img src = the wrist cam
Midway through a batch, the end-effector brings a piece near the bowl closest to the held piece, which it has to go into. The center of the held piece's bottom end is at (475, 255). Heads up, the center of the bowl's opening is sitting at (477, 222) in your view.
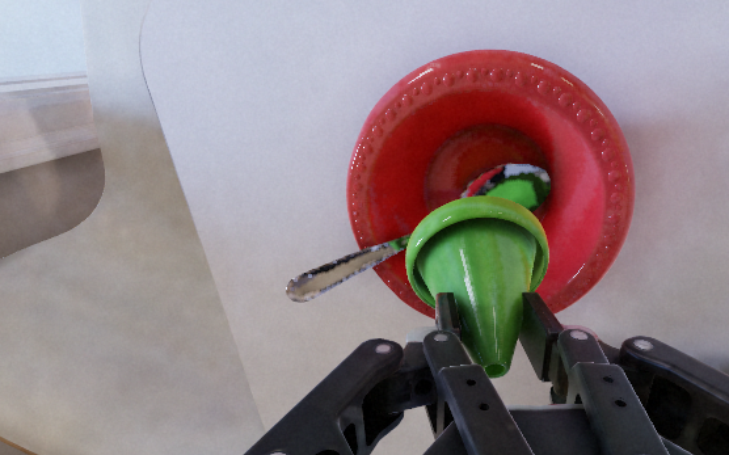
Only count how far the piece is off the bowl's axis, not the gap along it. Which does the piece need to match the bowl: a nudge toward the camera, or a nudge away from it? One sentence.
It needs a nudge toward the camera.
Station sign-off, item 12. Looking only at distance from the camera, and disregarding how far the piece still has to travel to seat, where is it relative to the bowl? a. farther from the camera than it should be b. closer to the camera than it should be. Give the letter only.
a
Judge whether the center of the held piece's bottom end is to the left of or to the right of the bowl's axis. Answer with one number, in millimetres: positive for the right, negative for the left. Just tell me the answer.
3
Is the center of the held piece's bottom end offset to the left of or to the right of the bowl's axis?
right
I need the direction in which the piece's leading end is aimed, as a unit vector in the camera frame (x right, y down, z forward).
[-0.02, -0.72, 0.69]
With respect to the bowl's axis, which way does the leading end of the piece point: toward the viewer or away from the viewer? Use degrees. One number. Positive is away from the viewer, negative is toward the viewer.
-10
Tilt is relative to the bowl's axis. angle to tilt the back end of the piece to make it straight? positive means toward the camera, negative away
+10°
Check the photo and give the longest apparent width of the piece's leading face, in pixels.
141
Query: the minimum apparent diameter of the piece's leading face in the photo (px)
106
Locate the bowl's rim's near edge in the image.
(514, 78)
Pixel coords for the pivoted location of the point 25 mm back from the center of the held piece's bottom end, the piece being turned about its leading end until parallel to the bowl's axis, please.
(469, 280)
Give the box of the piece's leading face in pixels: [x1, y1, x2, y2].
[406, 194, 545, 302]
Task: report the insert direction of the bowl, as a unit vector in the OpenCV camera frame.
[0.21, -0.55, 0.80]
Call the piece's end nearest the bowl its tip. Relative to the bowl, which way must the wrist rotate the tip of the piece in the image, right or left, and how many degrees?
Right, 15 degrees
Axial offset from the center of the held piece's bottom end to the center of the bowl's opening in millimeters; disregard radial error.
18 mm
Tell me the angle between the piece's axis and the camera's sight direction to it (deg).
40
